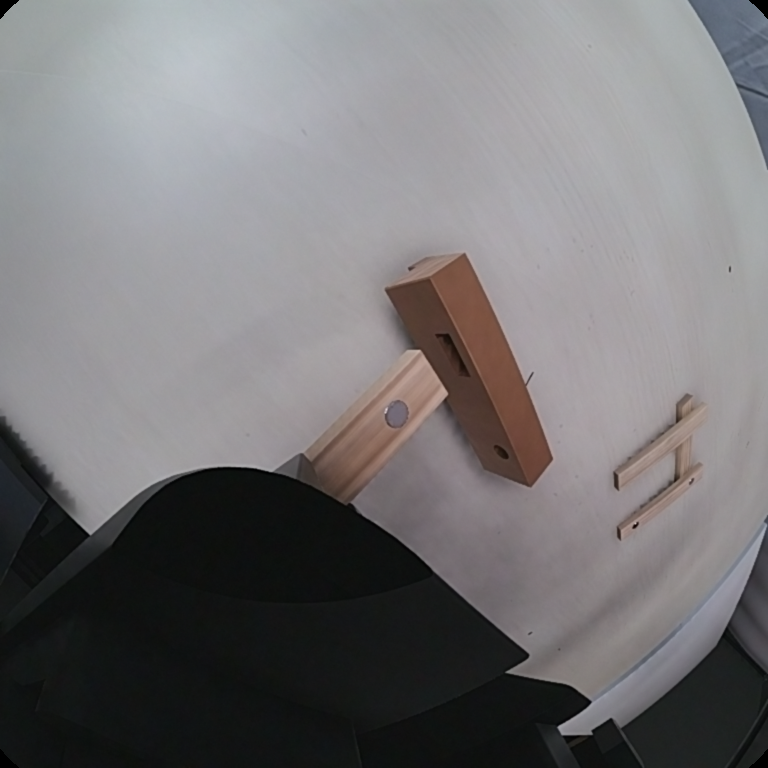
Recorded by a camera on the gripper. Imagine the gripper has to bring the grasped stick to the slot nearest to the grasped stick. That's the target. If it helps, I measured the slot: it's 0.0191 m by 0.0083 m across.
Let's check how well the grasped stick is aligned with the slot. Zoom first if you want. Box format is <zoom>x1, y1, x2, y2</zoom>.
<zoom>220, 220, 520, 520</zoom>
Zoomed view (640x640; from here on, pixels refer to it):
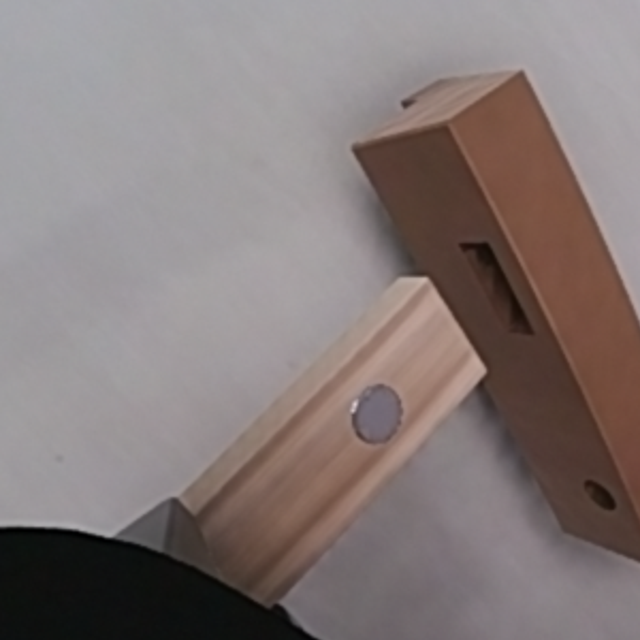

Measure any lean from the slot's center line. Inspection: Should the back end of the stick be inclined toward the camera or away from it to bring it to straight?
The back end should be inclined 1.9° away from the camera.

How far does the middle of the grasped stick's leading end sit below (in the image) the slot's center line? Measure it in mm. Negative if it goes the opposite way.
-1.3

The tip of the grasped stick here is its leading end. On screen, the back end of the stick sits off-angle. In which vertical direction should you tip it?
Up

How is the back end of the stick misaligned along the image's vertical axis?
Tilted down

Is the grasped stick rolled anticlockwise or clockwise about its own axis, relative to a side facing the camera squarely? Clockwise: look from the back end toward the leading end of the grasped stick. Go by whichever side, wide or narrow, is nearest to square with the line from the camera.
Clockwise

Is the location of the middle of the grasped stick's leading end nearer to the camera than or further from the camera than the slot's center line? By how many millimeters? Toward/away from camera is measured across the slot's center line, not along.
Nearer, 15.3 mm

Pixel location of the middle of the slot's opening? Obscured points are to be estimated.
[497, 289]

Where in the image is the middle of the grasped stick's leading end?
[444, 324]

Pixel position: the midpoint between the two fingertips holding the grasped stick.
[190, 575]

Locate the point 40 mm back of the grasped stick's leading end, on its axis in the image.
[250, 529]

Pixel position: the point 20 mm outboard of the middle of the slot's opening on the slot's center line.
[416, 360]

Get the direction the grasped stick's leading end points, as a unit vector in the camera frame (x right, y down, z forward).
[0.66, -0.66, 0.36]

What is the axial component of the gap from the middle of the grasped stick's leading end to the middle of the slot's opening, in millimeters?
19.3 mm

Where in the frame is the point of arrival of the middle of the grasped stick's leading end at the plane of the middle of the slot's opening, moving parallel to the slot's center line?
[528, 250]
